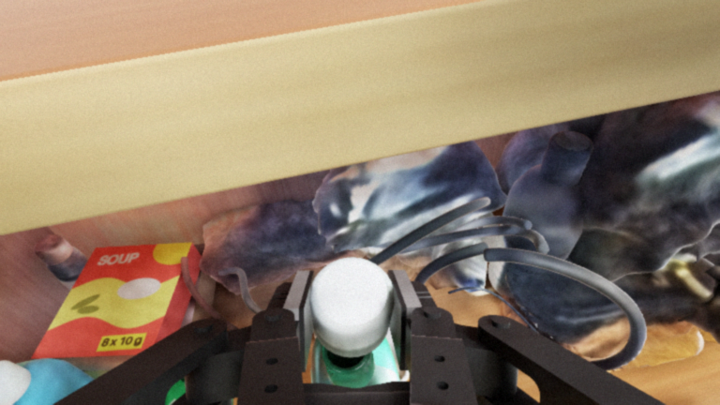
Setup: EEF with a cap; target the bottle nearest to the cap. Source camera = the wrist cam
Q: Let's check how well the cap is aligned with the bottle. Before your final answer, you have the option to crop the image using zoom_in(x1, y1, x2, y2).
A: zoom_in(280, 250, 430, 400)
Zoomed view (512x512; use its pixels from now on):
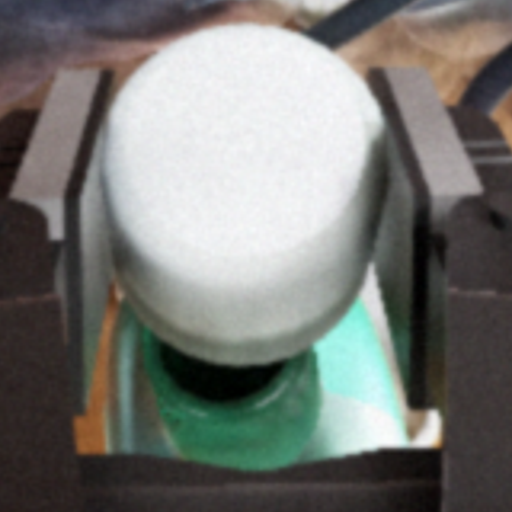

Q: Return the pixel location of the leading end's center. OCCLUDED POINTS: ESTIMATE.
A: [242, 231]

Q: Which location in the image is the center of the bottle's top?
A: [225, 331]

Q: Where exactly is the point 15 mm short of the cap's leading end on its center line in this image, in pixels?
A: [244, 176]

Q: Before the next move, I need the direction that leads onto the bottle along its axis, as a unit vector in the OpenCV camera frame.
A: [0.08, 0.70, 0.71]

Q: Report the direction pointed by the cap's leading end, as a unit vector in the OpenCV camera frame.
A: [-0.03, 0.63, 0.77]

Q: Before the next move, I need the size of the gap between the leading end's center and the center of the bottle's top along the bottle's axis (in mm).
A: 22.9

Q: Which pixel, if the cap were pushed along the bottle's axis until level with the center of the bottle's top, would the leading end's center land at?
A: [259, 316]

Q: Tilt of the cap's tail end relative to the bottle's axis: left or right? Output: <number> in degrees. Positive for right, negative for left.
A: 5

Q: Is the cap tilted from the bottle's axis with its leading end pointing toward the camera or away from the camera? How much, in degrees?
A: 7° away

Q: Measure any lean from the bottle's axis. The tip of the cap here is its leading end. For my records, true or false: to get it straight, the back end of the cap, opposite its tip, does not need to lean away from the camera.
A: False

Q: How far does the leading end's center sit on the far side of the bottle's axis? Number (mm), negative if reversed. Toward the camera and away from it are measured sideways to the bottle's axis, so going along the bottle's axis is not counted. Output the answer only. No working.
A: 0.9
